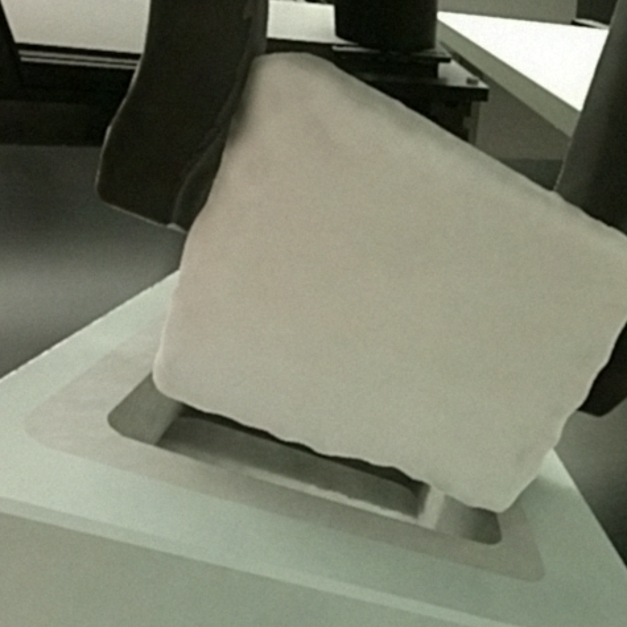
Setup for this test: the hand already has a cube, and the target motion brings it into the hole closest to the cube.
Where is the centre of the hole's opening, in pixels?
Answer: (338, 411)

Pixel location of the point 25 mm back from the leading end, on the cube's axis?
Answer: (464, 169)

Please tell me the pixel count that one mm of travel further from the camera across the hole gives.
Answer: 3.6

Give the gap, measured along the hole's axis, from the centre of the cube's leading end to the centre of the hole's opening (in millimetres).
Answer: 4.9 mm

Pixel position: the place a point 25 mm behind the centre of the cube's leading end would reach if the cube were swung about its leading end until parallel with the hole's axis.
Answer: (459, 166)

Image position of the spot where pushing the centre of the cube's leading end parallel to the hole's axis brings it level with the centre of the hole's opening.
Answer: (344, 420)

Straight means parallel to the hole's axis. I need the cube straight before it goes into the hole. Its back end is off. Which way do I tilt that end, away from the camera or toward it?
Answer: Away from the camera.

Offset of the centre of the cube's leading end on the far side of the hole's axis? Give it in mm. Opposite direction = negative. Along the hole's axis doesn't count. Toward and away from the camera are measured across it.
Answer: -1.7

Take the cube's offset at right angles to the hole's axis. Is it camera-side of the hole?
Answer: Yes.

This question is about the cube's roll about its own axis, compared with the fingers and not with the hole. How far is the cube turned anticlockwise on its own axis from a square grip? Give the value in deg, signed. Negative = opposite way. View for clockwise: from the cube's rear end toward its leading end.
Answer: -7.0

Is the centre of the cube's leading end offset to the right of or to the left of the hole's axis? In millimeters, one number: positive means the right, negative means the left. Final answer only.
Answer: 1.0

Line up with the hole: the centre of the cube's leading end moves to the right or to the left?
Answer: left

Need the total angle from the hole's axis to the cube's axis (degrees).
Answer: 7.3°

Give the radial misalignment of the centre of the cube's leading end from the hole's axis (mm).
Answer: 2.0 mm
